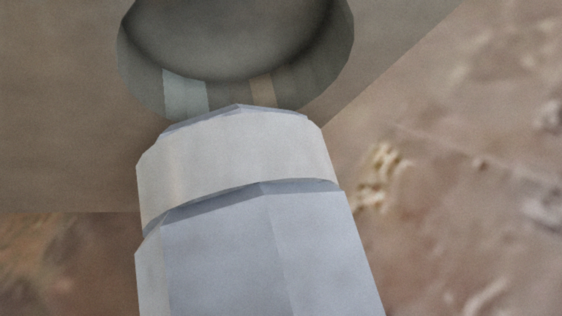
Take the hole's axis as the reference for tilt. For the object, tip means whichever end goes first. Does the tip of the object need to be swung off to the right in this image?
Yes.
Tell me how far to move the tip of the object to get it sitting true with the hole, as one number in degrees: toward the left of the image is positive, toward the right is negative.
-2.0°
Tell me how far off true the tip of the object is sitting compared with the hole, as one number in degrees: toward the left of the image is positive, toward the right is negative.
2.0°
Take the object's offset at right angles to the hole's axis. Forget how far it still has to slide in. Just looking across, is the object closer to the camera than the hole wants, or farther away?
farther away
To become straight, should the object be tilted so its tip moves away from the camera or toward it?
It should be tilted so its tip moves away from the camera.
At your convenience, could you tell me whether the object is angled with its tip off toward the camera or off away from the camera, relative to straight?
Toward
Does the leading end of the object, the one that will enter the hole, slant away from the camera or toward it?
toward
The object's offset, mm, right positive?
-4 mm
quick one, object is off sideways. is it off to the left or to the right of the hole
to the left
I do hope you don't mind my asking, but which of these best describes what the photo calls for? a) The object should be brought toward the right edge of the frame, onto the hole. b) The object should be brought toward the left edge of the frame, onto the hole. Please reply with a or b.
a
